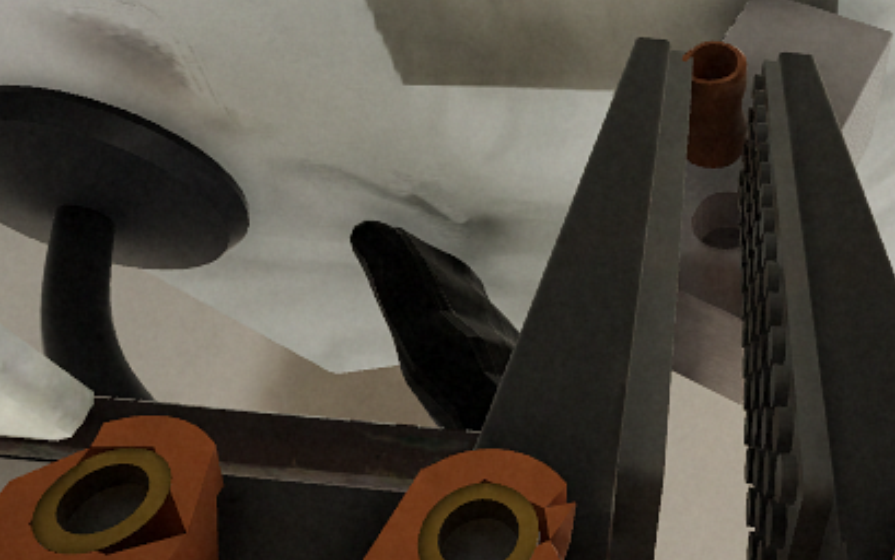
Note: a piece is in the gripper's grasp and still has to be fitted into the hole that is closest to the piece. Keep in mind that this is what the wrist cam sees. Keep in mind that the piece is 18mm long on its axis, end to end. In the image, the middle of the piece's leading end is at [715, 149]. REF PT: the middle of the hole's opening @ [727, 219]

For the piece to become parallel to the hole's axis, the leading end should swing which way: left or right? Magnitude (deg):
0°

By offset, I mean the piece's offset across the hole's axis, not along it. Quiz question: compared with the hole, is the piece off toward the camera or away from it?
Away from it

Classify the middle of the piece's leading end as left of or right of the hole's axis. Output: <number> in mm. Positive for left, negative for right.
1.7

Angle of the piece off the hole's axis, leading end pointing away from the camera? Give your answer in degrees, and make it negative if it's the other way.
-1

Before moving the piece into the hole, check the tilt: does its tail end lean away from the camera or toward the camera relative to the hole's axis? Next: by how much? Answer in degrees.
1° away

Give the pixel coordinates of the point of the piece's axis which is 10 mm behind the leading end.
[714, 101]

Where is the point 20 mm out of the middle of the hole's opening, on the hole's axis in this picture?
[727, 139]

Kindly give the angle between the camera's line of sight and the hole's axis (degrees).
32

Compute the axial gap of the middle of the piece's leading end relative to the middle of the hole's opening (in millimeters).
15.5

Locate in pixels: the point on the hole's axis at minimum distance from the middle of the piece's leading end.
[727, 159]

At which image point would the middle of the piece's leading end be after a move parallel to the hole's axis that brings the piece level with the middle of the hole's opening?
[716, 209]

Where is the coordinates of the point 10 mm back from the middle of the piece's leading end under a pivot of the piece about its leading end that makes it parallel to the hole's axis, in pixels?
[714, 102]
